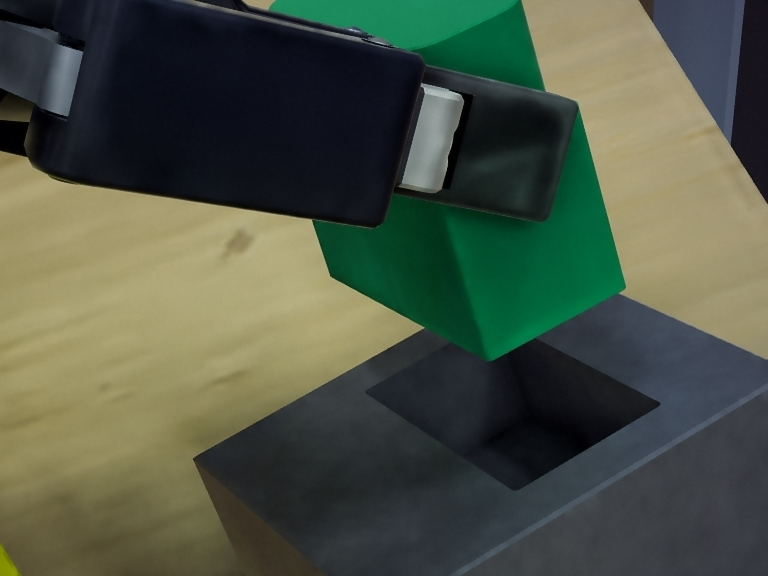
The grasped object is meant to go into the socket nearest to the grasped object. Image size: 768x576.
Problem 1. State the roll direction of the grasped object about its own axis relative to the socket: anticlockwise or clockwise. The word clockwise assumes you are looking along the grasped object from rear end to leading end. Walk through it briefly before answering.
Across its leading end, its midline runs from (403, 317) to (536, 247)
Matched to the socket, that would run from (402, 316) to (537, 248)
So it's rolled about 2° anticlockwise
Answer: anticlockwise
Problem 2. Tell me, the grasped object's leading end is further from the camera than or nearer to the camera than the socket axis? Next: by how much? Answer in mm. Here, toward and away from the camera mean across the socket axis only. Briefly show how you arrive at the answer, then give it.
Leading end at (470, 281), socket at (504, 397)
Gap along the axis ≈ 24.2 mm
Pushed straight in, it lands at (509, 387)
Its miss has a component of 7.8 px further from the camera
Scale that way ≈ 2.33 px/mm
Offset = 7.8 / 2.33 = 3.3 mm
Answer: 3.3 mm further
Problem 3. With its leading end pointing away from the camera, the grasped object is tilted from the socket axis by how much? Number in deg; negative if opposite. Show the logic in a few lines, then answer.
If it were straight, the grasped object would be seen about 66° from end-on
It's seen about 65° from end-on
Its rear end leans 66 - 65 = 1° nearer to the camera, so its leading end points further from the camera
Answer: +1
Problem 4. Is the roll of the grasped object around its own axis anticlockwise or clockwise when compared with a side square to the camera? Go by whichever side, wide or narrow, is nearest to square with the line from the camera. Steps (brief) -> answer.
Across its leading end, its midline runs from (403, 317) to (536, 247)
Square to the camera, that would run from (393, 304) to (548, 258)
So it's rolled about 25° anticlockwise
Answer: anticlockwise
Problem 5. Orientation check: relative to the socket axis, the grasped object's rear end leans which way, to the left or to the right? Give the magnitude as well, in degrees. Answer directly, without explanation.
3° right
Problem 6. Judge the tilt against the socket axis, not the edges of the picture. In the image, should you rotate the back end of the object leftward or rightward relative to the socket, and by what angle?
Leftward, 3°
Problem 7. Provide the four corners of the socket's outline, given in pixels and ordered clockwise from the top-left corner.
(363, 391), (495, 317), (662, 404), (515, 492)
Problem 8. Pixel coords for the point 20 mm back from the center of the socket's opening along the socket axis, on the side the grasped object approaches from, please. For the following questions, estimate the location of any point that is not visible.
(471, 310)
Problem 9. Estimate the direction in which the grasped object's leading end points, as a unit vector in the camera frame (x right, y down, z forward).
[0.28, 0.87, 0.41]
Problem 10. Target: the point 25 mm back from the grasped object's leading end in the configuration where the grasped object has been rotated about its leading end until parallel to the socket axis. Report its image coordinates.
(428, 167)
